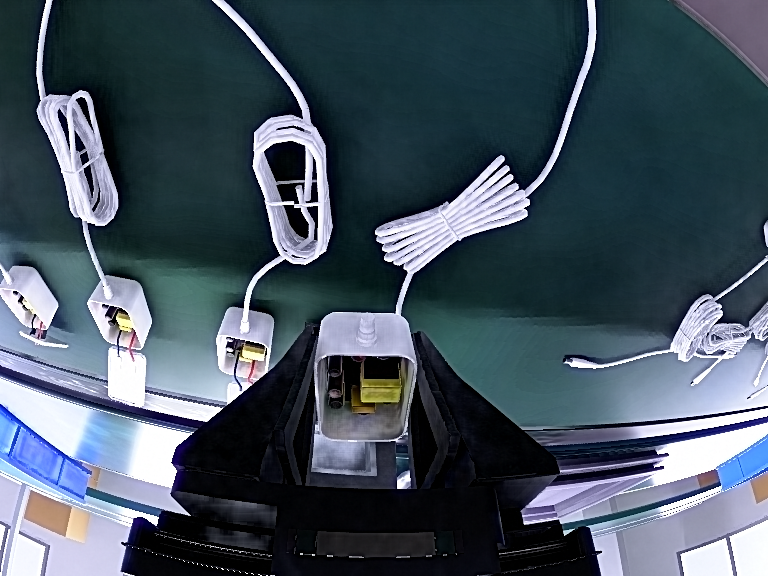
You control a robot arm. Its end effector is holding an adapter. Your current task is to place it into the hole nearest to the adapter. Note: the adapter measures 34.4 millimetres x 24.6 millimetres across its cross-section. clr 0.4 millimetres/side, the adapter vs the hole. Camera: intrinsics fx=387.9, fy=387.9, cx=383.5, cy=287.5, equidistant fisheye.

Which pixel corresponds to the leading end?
(361, 418)
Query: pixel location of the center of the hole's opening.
(338, 447)
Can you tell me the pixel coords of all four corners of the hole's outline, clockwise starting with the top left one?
(308, 423), (370, 429), (370, 471), (305, 466)
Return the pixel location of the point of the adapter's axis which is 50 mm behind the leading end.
(366, 326)
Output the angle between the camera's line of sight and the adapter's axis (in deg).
38°
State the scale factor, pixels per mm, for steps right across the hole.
1.8
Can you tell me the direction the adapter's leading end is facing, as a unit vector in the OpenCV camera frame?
[-0.07, 0.84, 0.53]
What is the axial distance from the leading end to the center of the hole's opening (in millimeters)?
53.0 mm
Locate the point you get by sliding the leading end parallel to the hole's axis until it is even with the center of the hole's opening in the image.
(344, 457)
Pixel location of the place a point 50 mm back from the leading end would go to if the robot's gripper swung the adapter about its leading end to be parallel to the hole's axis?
(389, 355)
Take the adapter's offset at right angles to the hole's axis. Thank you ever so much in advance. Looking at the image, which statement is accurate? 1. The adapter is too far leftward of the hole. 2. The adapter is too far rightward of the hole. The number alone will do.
2
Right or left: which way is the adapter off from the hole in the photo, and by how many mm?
Right, 4.6 mm
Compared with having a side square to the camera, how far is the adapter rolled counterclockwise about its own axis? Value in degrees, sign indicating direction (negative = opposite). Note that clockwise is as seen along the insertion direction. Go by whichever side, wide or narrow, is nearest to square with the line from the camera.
3
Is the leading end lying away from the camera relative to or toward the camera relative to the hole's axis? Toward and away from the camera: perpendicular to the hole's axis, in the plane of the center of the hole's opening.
toward
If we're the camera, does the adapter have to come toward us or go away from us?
away from us
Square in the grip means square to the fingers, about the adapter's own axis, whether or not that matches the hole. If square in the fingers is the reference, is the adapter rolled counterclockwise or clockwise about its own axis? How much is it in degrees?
counterclockwise, 1°
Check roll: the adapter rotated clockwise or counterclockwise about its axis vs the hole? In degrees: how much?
0°
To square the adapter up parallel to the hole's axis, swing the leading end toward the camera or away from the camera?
away
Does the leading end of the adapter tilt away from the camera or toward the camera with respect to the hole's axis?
toward
